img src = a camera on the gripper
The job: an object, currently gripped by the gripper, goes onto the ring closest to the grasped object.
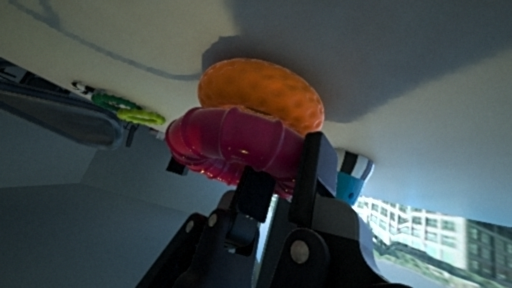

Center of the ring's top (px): (254, 127)
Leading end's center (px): (250, 145)
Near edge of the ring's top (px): (261, 103)
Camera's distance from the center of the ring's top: 11.6 cm
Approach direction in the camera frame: [0.29, -0.93, 0.22]
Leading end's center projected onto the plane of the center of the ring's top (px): (256, 126)

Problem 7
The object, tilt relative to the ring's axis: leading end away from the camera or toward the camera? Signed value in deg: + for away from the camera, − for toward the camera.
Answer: 12

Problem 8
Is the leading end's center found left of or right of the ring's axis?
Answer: Right

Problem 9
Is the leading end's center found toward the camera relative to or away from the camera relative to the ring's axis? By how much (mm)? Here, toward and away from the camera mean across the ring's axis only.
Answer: Unclear from this view: probably between 7.0 mm toward and 3.0 mm away. I'd look again from closer, or from another side.
